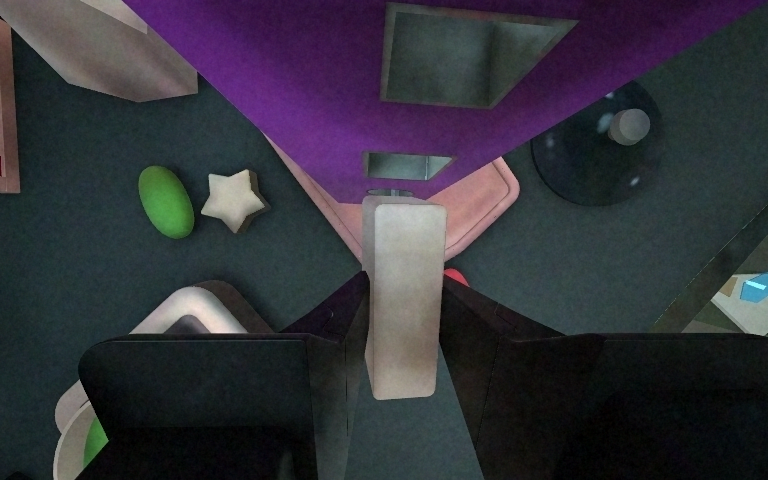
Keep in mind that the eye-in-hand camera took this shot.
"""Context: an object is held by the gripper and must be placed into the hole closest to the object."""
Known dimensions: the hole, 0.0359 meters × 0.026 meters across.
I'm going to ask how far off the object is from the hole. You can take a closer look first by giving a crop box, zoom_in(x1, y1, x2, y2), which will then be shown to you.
zoom_in(150, 50, 580, 480)
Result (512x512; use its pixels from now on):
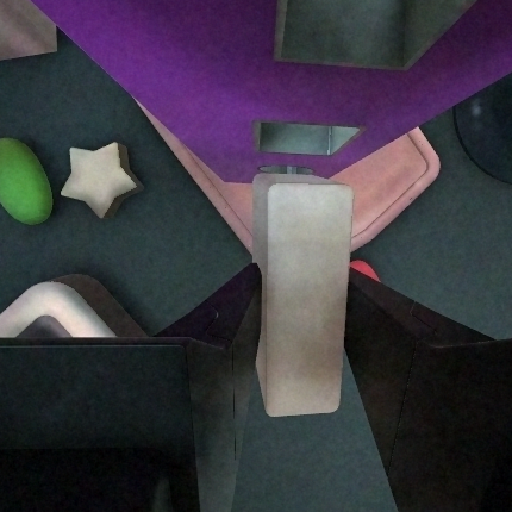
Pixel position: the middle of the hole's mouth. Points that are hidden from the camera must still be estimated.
(301, 141)
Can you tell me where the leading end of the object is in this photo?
(297, 176)
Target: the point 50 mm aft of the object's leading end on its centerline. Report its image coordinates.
(291, 325)
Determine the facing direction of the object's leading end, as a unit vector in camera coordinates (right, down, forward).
[0.03, -0.97, -0.24]
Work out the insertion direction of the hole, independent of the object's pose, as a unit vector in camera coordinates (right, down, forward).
[0.05, -1.00, -0.03]
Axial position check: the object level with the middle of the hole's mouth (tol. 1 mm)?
no
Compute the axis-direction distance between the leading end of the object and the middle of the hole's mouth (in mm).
10.9 mm
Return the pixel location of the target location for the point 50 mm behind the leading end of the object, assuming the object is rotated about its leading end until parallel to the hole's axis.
(288, 341)
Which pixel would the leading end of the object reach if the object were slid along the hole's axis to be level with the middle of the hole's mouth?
(299, 140)
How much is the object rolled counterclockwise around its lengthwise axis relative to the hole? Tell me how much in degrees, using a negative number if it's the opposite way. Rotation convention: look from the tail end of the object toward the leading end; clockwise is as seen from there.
-9
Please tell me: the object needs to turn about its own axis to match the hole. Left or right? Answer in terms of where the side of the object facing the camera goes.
left
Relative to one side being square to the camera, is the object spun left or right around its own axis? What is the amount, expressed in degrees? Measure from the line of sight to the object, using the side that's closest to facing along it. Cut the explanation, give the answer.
right, 15 degrees
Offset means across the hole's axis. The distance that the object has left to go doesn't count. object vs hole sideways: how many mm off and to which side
0.6 mm, left
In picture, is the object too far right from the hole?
No
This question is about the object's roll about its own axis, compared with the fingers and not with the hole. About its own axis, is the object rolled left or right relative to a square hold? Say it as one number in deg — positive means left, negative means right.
-9
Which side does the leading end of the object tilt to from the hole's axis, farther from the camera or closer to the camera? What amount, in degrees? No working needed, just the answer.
closer, 12 degrees
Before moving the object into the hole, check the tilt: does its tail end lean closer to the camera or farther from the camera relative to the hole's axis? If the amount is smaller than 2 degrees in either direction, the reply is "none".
farther
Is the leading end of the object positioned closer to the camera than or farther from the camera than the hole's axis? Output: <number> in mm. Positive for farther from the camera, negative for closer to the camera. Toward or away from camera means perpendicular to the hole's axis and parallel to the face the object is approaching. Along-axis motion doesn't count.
-1.6
